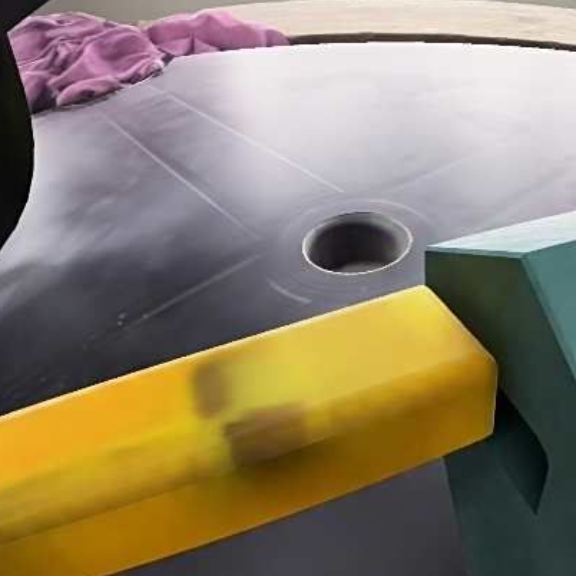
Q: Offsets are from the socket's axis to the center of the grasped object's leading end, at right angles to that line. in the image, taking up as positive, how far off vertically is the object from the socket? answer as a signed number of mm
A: +11.3 mm

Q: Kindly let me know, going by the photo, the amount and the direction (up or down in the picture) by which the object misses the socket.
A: Up, 11.3 mm

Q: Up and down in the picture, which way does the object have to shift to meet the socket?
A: Down

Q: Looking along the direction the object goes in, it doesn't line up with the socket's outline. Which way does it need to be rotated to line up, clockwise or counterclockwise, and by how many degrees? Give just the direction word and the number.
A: clockwise 5

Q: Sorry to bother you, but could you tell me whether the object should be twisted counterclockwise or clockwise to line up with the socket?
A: Clockwise

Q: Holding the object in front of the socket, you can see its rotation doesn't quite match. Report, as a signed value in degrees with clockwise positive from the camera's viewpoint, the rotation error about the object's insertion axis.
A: -5 degrees

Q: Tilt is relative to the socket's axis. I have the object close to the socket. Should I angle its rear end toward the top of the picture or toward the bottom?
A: Bottom

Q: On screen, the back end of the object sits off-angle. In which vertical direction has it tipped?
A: Up
